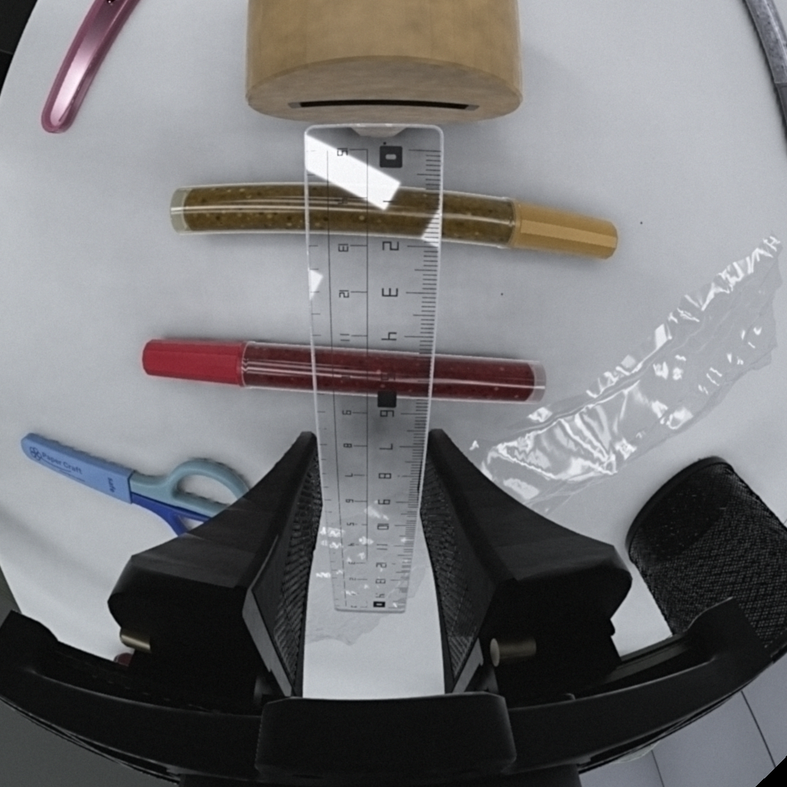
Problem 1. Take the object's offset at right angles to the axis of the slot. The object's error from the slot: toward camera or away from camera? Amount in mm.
Away from camera, 7.1 mm.
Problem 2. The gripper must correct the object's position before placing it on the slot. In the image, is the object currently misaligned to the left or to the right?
To the left
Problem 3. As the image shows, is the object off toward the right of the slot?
No
